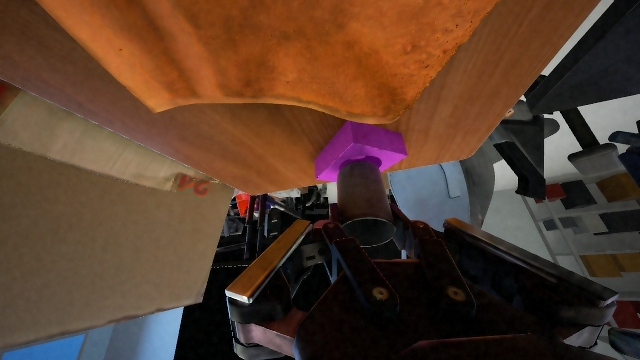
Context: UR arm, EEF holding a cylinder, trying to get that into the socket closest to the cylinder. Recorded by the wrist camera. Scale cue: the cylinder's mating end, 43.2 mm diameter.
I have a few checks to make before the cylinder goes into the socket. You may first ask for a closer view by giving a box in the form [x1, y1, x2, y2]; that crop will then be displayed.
[270, 130, 430, 290]
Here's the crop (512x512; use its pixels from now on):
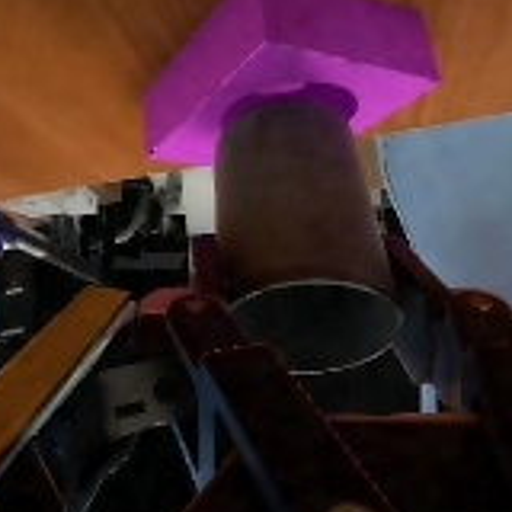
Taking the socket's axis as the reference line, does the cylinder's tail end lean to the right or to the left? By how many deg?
0°
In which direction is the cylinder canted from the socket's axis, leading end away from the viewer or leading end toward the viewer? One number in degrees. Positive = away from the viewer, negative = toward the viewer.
22
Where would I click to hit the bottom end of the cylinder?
(283, 152)
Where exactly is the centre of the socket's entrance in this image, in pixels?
(288, 116)
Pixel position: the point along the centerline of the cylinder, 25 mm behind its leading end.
(292, 214)
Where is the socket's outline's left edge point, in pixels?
(221, 127)
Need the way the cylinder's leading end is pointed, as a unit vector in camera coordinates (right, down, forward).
[0.05, -0.71, 0.70]
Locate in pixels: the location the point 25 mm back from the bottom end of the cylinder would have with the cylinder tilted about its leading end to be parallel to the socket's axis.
(295, 229)
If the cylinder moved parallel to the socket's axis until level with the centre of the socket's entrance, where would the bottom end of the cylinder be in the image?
(277, 111)
